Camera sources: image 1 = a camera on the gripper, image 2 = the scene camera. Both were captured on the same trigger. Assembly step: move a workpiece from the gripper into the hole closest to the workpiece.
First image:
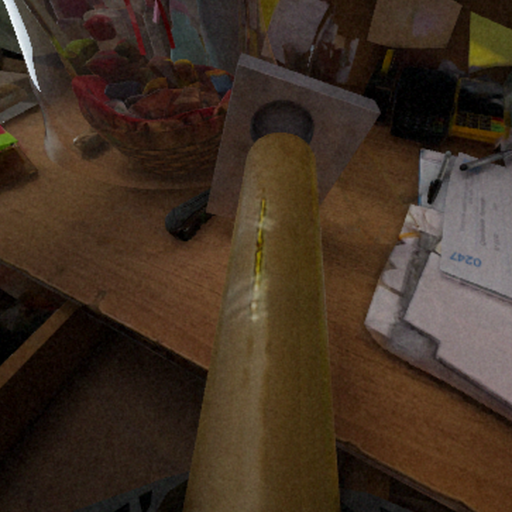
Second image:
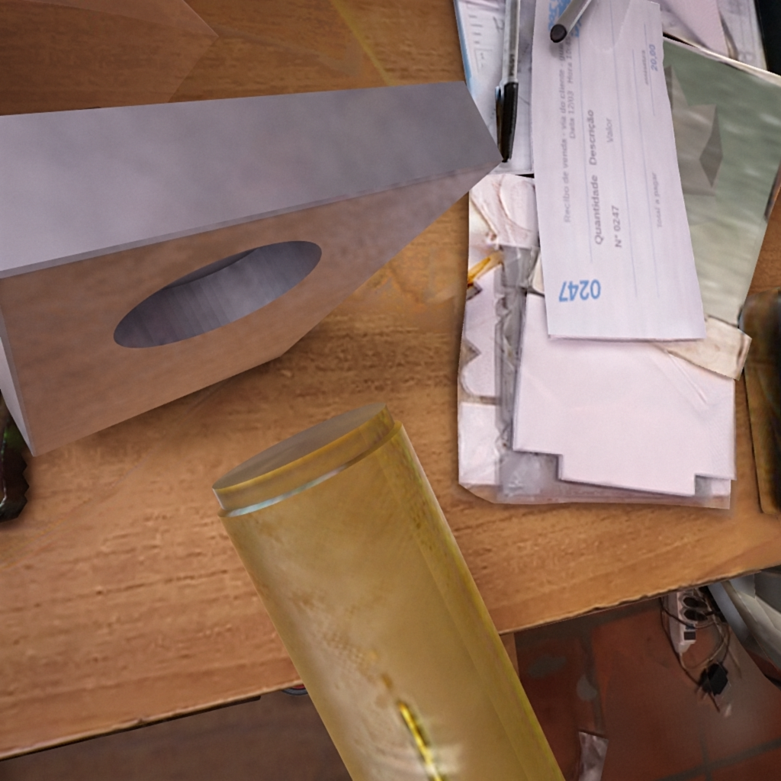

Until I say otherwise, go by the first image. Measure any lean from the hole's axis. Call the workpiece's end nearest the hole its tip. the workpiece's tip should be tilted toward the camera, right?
no
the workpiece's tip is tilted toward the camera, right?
yes
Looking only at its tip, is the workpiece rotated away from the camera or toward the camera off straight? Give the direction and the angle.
Toward the camera, 6°
